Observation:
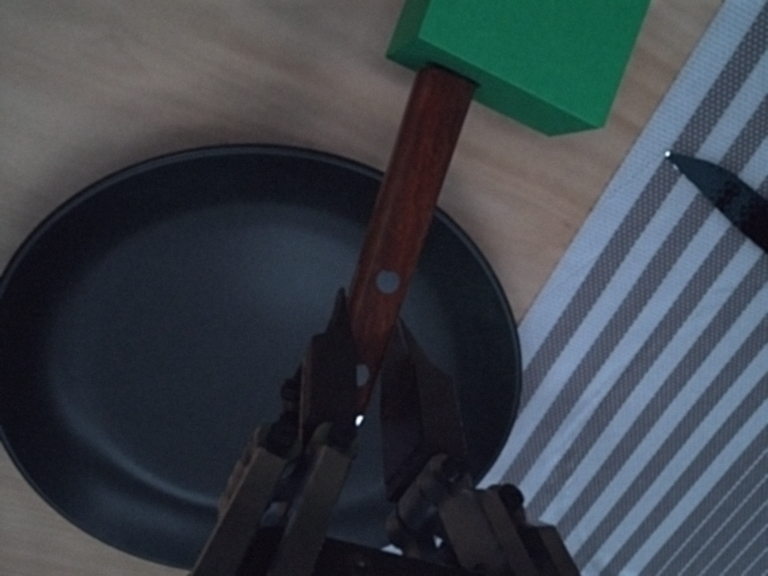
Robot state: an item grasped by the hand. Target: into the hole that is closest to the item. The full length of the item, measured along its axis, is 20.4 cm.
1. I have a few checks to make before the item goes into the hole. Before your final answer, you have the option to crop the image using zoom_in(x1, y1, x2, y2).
zoom_in(280, 20, 550, 290)
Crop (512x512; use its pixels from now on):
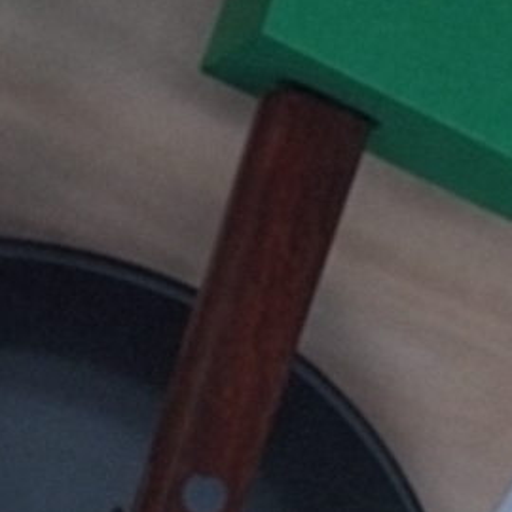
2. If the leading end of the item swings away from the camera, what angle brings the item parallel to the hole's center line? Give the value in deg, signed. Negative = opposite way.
-5
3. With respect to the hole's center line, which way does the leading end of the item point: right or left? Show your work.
Leading end at (314, 108)
50 mm back along its center line: (213, 421)
If it were straight, that would be at (199, 419)
The difference has a component of 14.4 px right
At about 6.71 px/mm, that's 14.4 / 6.71 = 2.1 mm
Its tail end leans asin(2.1 / 50) = 2° that way, so its leading end points left
Answer: Left
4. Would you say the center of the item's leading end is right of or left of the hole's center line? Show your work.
Leading end at (314, 108), hole at (322, 105)
Gap along the axis ≈ 1.3 mm
Pushed straight in, it lands at (317, 100)
Its miss has a component of 6.4 px left
Scale that way ≈ 6.61 px/mm
Offset = 6.4 / 6.61 = 1.0 mm
Answer: Left
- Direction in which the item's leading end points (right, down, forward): [0.30, -0.95, 0.09]
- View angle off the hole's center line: 73 degrees
